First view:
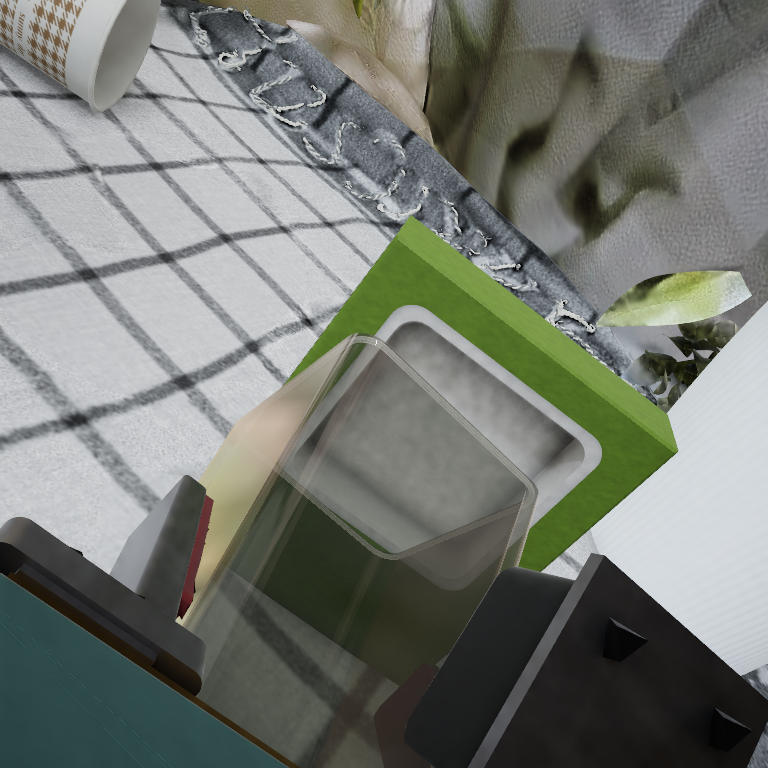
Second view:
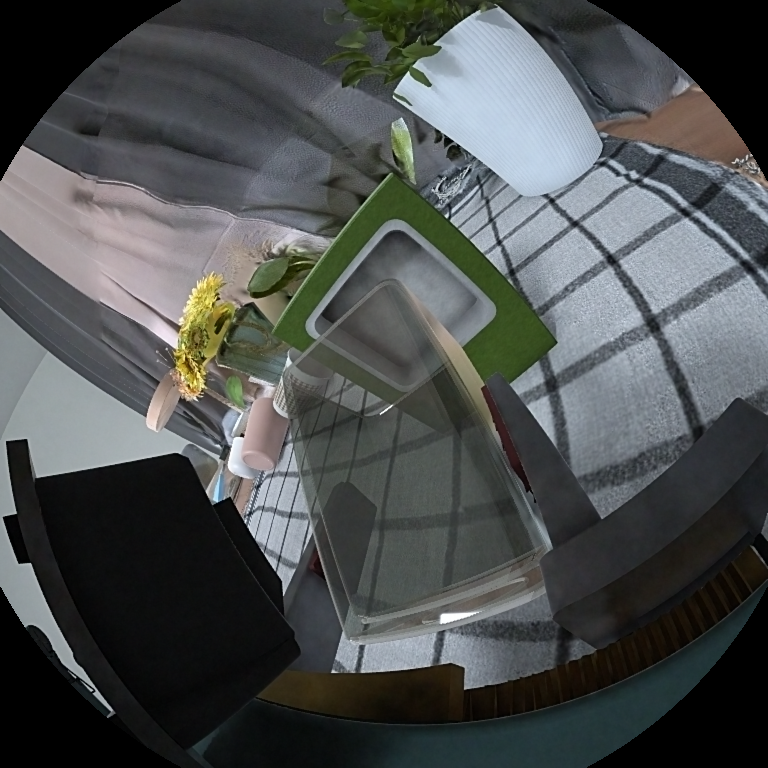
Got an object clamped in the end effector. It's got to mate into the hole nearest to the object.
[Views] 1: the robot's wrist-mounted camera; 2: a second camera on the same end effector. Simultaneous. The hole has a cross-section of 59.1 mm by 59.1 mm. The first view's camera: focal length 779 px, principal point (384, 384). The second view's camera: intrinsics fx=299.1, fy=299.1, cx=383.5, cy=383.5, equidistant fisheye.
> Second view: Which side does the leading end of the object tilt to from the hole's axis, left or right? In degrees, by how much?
Left, 14°

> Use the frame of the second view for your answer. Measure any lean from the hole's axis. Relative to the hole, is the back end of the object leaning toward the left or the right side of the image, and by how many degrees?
Toward the right side, 14 degrees

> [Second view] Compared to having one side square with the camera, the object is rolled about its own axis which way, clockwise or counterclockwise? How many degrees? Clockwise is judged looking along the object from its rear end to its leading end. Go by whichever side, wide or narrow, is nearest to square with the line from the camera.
Counterclockwise, 24°

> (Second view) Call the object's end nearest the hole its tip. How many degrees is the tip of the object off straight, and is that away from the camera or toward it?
11°, toward the camera

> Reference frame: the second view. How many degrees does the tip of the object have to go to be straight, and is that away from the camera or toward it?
11°, away from the camera

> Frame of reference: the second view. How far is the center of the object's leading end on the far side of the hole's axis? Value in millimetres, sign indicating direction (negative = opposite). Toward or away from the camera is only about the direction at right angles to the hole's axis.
8.9

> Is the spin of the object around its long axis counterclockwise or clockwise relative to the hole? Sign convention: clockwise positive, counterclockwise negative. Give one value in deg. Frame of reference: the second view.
10

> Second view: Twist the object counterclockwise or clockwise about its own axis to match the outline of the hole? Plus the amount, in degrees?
Counterclockwise, 10°
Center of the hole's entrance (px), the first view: (432, 459)
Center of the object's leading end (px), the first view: (378, 460)
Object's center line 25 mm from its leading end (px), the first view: (340, 540)
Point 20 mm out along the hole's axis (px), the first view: (421, 501)
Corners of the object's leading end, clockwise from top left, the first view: (226, 428), (366, 322), (550, 496), (388, 563)
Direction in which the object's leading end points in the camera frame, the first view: [0.32, -0.63, 0.70]
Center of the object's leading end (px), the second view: (378, 363)
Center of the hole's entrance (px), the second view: (402, 318)
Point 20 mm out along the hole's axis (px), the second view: (406, 341)
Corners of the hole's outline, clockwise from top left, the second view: (394, 223), (492, 311), (406, 389), (309, 328)
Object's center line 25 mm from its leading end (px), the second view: (398, 412)
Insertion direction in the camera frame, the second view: [-0.03, -0.64, 0.77]
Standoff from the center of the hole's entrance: 19.7 mm
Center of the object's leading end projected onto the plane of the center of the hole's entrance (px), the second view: (377, 337)
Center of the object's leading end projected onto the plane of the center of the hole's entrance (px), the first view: (393, 422)

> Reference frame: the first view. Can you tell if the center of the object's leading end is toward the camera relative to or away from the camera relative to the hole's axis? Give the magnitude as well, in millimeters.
Toward, 7.1 mm
